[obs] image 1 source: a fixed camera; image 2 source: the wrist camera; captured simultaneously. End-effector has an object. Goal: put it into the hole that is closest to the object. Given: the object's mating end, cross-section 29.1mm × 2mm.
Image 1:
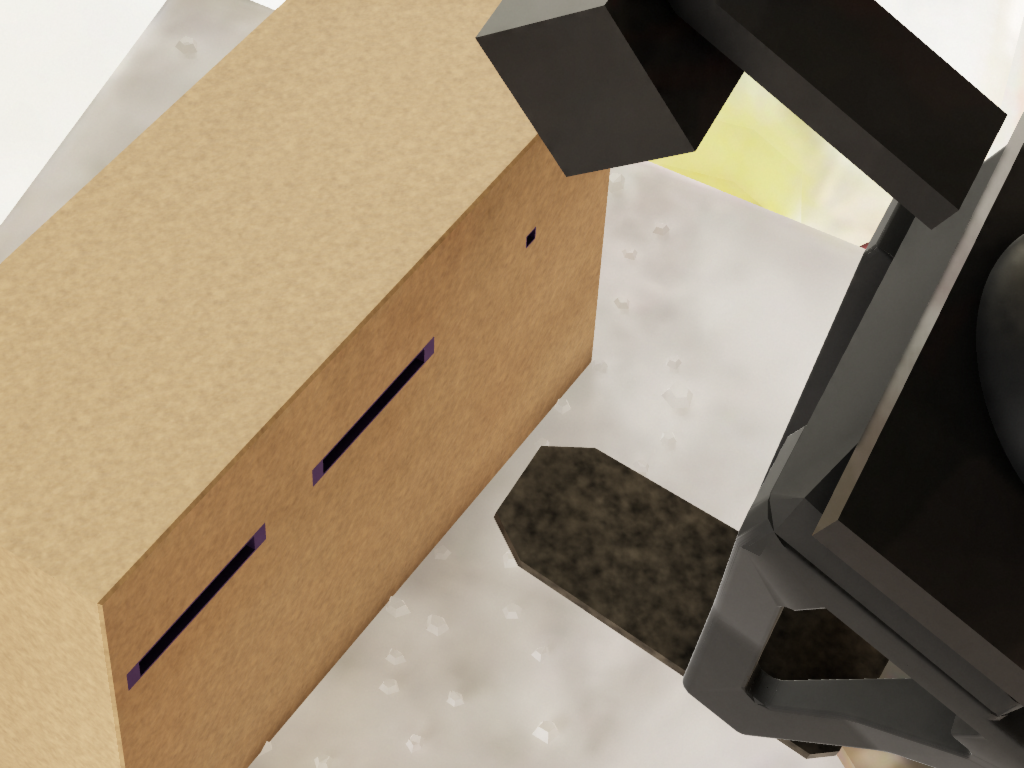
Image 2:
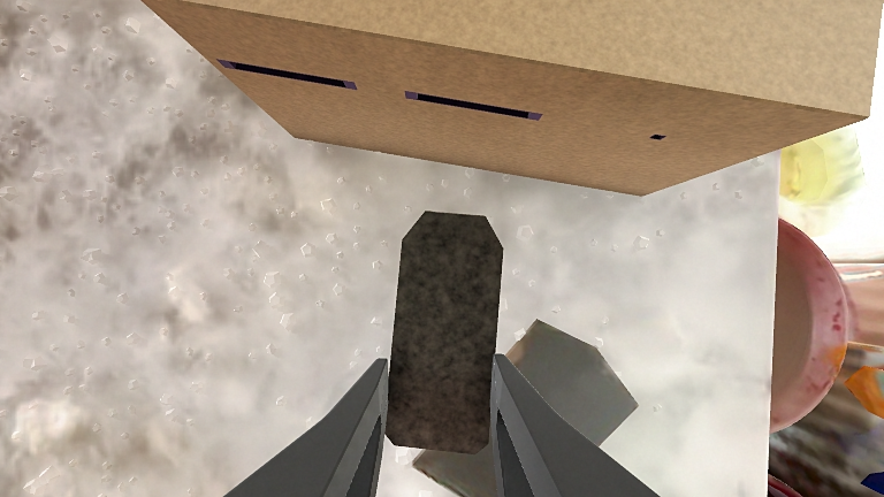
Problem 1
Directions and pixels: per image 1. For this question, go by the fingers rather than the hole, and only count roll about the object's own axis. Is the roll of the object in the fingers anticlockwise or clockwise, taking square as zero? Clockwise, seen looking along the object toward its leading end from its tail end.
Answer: Anticlockwise
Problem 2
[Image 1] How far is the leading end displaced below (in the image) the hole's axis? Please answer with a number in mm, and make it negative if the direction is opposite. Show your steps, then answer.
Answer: Leading end at (517, 481), hole at (374, 410)
Gap along the axis ≈ 29.9 mm
Pushed straight in, it lands at (374, 404)
Its miss has a component of 5.3 px toward the top of the picture
Scale that way ≈ 5.69 px/mm
Offset = 5.3 / 5.69 = 0.9 mm
Answer: -0.9
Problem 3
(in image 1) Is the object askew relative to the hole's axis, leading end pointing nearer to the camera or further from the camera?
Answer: Nearer
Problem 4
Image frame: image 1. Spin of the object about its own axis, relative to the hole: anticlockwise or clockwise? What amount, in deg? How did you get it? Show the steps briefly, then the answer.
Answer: Across its leading end, its midline runs from (491, 518) to (542, 444)
Matched to the hole, that would run from (492, 518) to (542, 445)
So it's rolled about 2° anticlockwise
Answer: Anticlockwise, 2 degrees
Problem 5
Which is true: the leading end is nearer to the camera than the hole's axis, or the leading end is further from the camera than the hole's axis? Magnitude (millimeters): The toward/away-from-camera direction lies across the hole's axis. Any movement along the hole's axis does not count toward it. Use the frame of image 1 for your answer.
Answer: Nearer, 1.3 mm
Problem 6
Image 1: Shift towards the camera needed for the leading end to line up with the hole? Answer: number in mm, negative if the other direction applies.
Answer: -1.3
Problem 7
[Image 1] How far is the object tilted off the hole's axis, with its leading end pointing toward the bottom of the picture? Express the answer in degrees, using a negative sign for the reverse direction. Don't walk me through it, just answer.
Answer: -4
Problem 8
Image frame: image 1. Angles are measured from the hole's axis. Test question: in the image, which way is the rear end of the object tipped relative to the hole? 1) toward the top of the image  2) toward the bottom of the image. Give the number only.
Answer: 2
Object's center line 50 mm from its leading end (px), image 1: (766, 636)
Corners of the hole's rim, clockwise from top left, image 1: (424, 348), (424, 362), (323, 473), (323, 459)
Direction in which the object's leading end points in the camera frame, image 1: [-0.85, -0.53, 0.09]
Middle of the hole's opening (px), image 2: (473, 106)
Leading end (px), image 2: (455, 213)
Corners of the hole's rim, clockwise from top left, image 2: (416, 93), (531, 112), (527, 118), (417, 99)
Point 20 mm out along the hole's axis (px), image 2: (460, 178)
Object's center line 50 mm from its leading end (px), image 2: (440, 386)
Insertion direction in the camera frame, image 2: [0.17, -0.99, 0.05]
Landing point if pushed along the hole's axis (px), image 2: (473, 103)
